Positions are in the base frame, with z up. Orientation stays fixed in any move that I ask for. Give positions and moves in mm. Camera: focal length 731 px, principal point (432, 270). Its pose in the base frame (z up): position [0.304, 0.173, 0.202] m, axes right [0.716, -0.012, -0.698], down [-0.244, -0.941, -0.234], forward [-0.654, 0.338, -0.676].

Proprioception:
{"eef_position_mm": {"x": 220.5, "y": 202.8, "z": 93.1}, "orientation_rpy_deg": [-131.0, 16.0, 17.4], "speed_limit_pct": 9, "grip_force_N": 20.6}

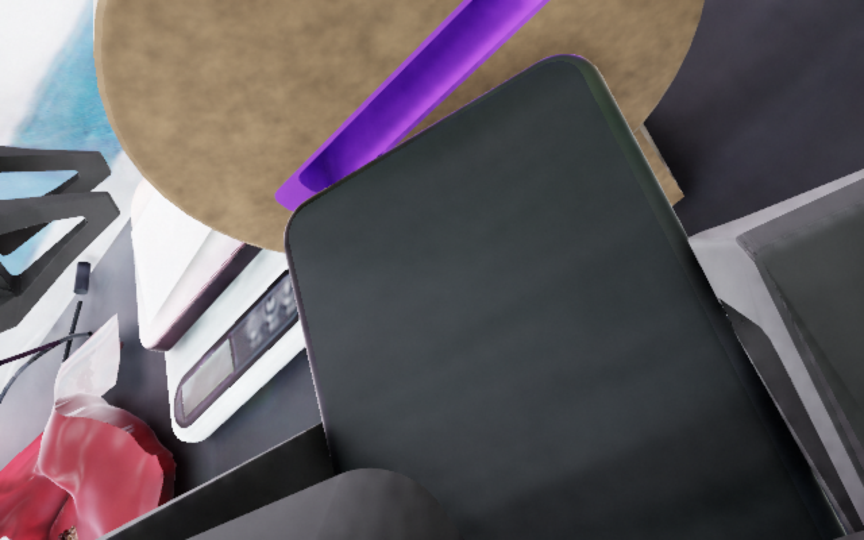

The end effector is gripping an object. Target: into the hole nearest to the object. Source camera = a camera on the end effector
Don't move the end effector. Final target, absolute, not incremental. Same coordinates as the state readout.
{"x": 220.5, "y": 202.8, "z": 93.1}
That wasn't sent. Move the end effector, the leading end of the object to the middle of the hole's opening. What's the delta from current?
{"x": 0.3, "y": 13.4, "z": 0.6}
